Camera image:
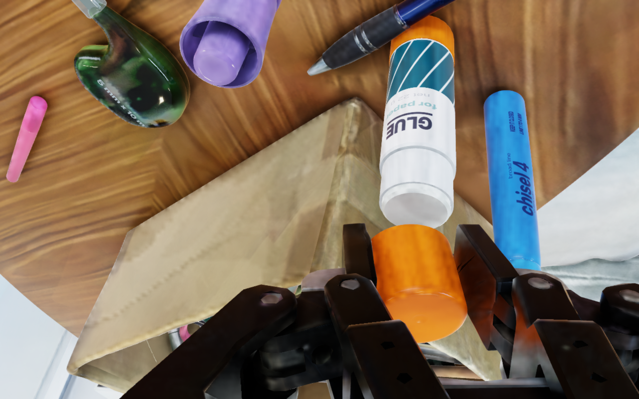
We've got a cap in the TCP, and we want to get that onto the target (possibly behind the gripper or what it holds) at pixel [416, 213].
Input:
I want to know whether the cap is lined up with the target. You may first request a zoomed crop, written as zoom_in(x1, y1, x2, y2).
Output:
zoom_in(330, 120, 560, 350)
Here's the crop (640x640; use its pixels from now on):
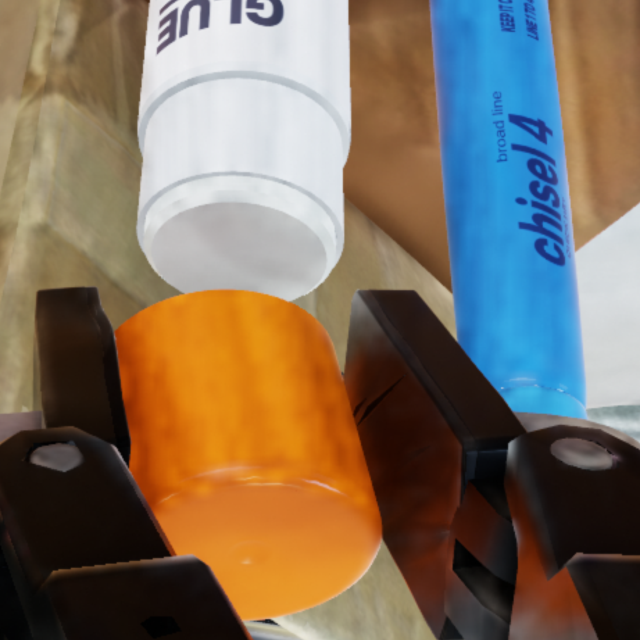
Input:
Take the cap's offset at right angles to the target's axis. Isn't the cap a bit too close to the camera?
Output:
No
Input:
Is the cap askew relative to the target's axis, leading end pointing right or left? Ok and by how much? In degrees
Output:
9.7 deg left
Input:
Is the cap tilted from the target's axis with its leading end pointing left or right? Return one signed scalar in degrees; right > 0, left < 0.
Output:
-9.7
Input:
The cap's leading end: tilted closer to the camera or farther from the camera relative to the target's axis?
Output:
Farther
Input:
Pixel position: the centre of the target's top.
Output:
(239, 258)
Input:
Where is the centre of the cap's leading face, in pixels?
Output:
(214, 370)
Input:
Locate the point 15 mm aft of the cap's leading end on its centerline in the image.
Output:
(231, 474)
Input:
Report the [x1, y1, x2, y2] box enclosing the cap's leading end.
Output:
[94, 287, 335, 445]
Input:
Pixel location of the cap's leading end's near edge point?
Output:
(215, 285)
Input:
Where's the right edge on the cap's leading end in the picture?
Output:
(335, 364)
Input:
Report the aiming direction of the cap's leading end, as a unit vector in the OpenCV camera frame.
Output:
[0.00, -0.67, 0.74]
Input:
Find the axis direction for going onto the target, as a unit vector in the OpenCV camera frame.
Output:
[0.15, -0.77, 0.62]
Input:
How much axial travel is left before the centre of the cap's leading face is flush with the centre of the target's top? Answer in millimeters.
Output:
15.0 mm
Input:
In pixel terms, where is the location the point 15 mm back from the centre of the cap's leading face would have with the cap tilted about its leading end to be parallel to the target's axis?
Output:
(206, 485)
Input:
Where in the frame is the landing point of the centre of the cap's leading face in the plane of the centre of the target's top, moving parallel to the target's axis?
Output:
(220, 267)
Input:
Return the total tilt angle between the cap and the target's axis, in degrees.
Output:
12.5
